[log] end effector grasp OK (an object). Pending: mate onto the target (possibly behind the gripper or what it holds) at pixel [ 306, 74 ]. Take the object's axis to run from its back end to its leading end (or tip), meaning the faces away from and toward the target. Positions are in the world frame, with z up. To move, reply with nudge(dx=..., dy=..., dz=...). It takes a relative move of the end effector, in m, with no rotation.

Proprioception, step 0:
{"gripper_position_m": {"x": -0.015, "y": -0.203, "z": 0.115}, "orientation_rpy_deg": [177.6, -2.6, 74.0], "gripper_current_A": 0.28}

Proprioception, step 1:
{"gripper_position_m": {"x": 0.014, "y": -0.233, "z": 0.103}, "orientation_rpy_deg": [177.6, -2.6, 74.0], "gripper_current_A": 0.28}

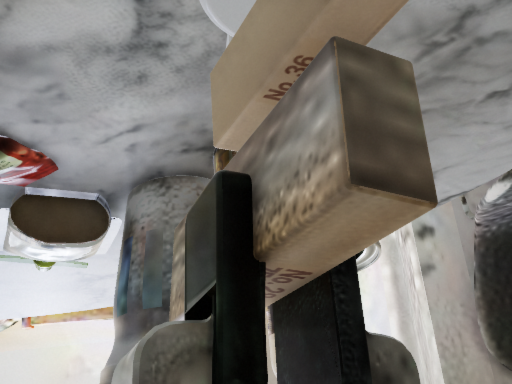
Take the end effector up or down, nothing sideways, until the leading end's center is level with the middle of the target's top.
nudge(dx=0.000, dy=0.000, dz=-0.022)
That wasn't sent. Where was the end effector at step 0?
{"x": -0.015, "y": -0.203, "z": 0.115}
